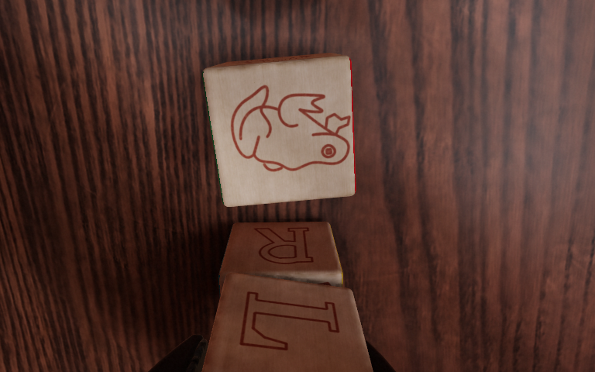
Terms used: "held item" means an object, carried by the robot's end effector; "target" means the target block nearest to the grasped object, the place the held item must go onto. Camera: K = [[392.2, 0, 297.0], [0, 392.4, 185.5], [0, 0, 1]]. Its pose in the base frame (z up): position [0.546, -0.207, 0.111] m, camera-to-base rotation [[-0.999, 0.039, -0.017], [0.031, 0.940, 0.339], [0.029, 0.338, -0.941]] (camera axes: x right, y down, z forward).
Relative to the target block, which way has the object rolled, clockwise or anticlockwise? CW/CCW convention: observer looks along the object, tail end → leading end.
Clockwise
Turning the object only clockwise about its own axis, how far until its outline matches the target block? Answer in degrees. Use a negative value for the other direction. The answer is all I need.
-10
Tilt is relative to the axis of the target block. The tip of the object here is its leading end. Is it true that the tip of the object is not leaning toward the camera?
No
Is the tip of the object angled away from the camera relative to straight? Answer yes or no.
no
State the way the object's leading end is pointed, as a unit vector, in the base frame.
[0.00, -0.03, -1.00]
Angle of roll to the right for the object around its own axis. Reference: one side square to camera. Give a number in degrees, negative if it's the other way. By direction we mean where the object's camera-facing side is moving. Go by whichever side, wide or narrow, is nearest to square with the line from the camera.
8
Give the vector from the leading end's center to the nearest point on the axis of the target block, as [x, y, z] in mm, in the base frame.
[-0.2, -0.1, 0.0]
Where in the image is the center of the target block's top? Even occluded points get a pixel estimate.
(281,326)
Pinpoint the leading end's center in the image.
(280,328)
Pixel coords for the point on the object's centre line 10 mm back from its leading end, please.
(279,360)
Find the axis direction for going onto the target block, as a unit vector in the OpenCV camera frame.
[-0.03, -0.34, 0.94]
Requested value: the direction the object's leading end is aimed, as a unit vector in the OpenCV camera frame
[-0.03, -0.36, 0.93]
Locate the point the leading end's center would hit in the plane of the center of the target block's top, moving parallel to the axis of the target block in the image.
(280,327)
